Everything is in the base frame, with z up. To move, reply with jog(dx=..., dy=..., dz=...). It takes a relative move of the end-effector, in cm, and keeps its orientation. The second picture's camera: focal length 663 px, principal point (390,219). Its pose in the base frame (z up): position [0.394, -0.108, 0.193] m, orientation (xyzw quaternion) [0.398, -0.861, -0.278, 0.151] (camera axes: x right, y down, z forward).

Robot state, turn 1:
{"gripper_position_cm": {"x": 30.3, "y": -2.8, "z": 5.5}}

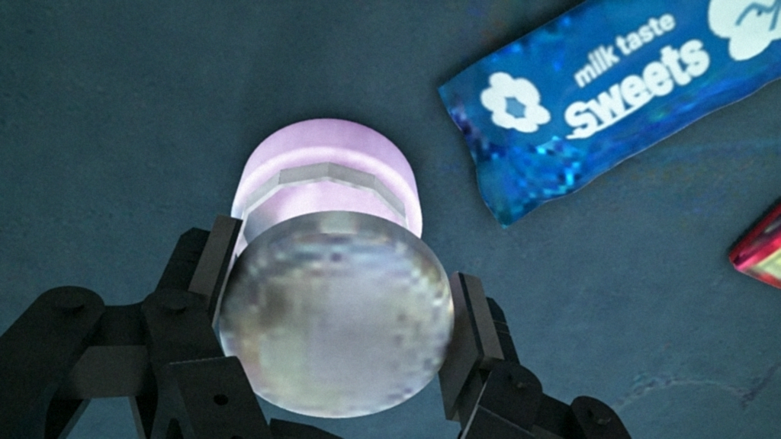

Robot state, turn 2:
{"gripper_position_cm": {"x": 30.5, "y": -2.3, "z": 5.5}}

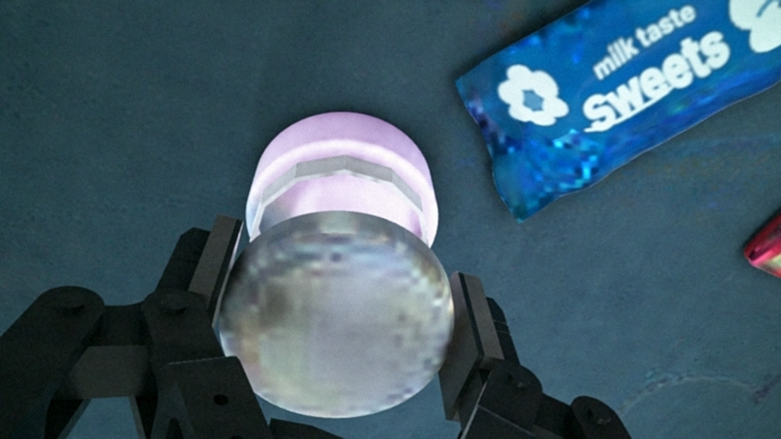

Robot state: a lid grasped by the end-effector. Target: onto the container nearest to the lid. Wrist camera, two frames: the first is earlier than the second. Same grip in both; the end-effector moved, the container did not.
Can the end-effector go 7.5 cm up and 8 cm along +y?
jog(dx=0.0, dy=8.0, dz=7.5)
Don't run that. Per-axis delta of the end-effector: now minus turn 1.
{"x": 0.2, "y": 0.5, "z": 0.0}
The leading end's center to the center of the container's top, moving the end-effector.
jog(dx=-0.2, dy=0.2, dz=-3.0)
